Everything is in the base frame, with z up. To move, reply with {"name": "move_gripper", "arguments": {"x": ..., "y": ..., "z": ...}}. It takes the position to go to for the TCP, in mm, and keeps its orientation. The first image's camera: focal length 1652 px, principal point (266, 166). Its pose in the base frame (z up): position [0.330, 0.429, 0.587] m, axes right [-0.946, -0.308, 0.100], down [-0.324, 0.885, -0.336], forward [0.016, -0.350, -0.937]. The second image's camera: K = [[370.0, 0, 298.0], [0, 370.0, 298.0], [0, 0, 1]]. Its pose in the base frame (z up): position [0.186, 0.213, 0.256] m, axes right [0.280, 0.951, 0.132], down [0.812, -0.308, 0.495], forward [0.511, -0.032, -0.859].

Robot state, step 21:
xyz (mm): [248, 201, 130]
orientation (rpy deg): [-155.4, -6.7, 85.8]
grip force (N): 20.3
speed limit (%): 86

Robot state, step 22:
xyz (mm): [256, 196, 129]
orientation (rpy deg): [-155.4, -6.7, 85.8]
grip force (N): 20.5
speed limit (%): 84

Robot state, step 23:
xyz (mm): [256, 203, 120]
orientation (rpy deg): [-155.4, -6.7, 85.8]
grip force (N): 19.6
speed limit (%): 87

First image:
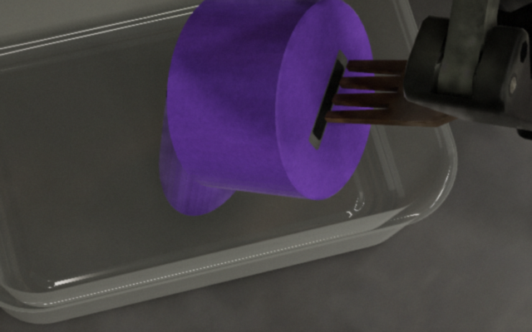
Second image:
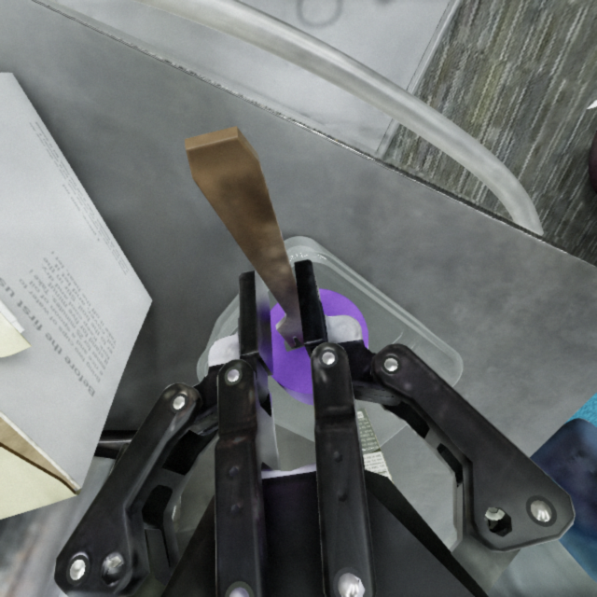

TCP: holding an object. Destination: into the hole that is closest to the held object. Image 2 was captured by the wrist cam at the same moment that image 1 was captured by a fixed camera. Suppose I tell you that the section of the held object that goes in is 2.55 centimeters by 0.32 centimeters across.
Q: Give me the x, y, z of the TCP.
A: [256, 203, 120]
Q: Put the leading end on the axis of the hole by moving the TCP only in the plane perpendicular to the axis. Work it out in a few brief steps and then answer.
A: Now at [256, 203, 120]
Move by [-2, 2, -3]
x: 256 - 2 = 254
y: 203 + 2 = 205
z: 120 - 3 = 117
Answer: {"name": "move_gripper", "arguments": {"x": 254, "y": 205, "z": 117}}
